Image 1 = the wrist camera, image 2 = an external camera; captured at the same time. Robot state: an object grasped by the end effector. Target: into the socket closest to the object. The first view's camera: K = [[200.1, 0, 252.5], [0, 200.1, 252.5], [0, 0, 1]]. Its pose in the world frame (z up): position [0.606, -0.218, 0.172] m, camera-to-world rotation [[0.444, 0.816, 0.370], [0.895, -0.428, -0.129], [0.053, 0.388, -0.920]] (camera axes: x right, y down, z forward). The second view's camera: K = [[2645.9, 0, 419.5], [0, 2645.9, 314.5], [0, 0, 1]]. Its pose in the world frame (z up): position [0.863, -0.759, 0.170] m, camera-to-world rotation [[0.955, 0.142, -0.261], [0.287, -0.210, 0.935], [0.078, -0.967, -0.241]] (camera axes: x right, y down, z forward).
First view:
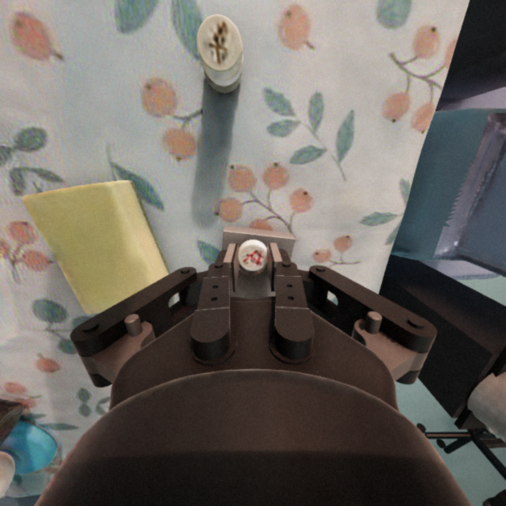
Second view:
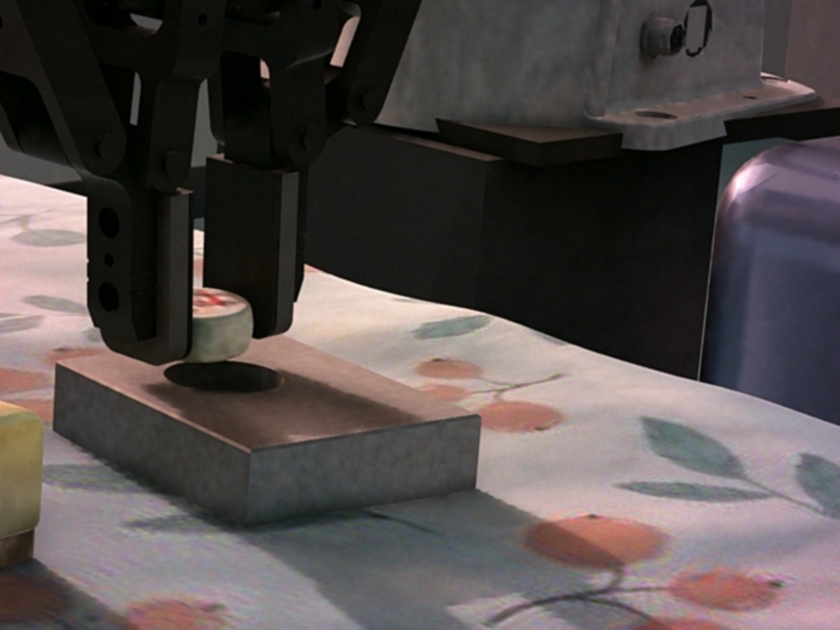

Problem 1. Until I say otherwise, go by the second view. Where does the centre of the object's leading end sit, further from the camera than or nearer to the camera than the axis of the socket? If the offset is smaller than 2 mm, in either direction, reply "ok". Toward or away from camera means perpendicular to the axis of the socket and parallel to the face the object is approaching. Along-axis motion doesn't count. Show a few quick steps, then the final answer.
The second view: leading end at (194, 346), socket at (224, 376)
The first view: leading end at (253, 252), socket at (251, 262)
Let g be the gap along the axis, d the offset away from the second view's camera, and s the offset to the right in the second view
s ≈ -6.7 mm
In the second view it looks 6.0 mm out along the axis: 0.96 g + 0.27 d = 6.0
In the first view it looks 1.8 mm across the axis (right is positive): 0.75 d + 0.66 s = 1.8
Solving: g = 3.9 mm, d = 8.3 mm
Answer: further
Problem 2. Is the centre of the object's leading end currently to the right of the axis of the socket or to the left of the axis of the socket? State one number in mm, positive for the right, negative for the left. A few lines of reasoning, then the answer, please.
Leading end at (194, 346), socket at (224, 376)
Gap along the axis ≈ 3.9 mm
Pushed straight in, it lands at (193, 364)
Its miss has a component of 31.3 px to the left
Scale that way ≈ 4.65 px/mm
Offset = 31.3 / 4.65 = 6.7 mm
Answer: -6.7
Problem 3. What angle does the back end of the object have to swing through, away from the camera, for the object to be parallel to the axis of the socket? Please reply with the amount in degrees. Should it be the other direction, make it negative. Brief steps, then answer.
Leading end at (194, 346)
10 mm back along its center line: (196, 302)
If it were straight, that would be at (197, 301)
The difference has a component of 0.6 px nearer to the camera
At about 1.12 px/mm, that's 0.6 / 1.12 = 0.5 mm
Its back end leans asin(0.5 / 10) = 3° that way, so its leading end points further from the camera
Answer: 3
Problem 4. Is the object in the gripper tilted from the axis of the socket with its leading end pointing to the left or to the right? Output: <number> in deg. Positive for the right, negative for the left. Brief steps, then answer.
Leading end at (194, 346)
10 mm back along its center line: (196, 302)
If it were straight, that would be at (197, 301)
The difference has a component of 1.0 px to the left
At about 4.65 px/mm, that's 1.0 / 4.65 = 0.2 mm
Its back end leans asin(0.2 / 10) = 1° that way, so its leading end points to the right
Answer: 1
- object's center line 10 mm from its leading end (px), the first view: (252, 258)
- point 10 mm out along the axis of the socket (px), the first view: (252, 267)
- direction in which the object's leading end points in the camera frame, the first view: [0.00, -0.41, 0.91]
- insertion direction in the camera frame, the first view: [-0.05, -0.39, 0.92]
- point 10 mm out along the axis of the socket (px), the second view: (226, 331)
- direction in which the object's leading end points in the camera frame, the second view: [-0.06, 0.95, 0.30]
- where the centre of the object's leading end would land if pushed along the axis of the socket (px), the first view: (252, 251)
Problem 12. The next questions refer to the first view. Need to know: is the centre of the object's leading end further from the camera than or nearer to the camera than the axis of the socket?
nearer
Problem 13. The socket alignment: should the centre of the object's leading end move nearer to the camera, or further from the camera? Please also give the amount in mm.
10.5 mm further
